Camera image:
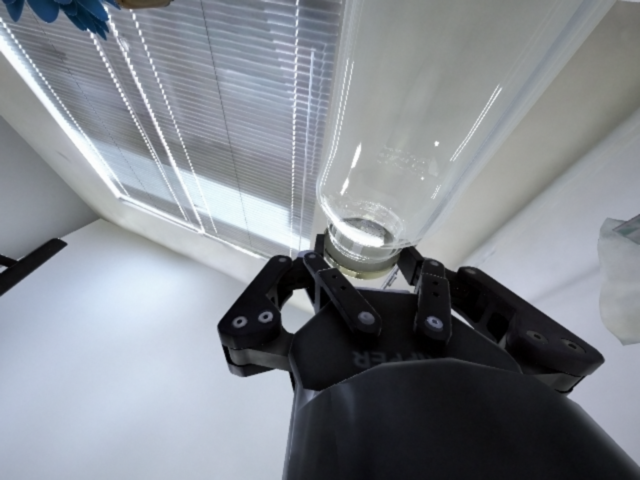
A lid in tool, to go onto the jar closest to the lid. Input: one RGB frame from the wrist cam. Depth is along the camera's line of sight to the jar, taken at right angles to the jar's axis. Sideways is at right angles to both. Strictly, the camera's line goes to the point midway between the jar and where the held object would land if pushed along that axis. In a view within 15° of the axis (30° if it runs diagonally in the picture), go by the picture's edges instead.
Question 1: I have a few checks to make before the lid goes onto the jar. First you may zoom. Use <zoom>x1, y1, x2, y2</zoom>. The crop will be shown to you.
<zoom>280, 190, 410, 320</zoom>
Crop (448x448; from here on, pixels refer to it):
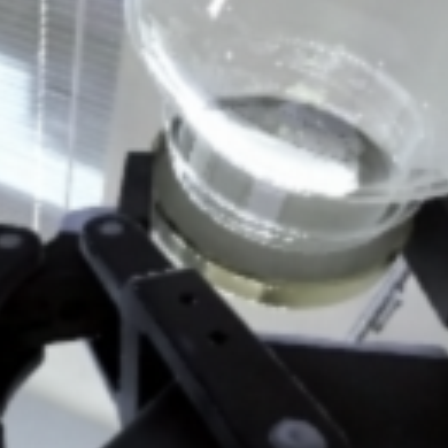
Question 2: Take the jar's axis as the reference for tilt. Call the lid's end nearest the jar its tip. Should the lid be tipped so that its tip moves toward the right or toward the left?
Its tip should move toward the right.
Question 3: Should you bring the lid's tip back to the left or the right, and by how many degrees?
The right, 4°
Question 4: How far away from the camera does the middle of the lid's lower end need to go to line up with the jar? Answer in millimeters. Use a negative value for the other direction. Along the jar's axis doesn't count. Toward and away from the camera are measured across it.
0.1
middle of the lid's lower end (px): (279, 176)
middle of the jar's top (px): (283, 158)
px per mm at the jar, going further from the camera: 2.7
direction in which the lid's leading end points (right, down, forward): [0.07, -0.70, -0.71]
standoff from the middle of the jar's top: 6.1 mm
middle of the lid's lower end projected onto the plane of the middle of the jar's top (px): (286, 159)
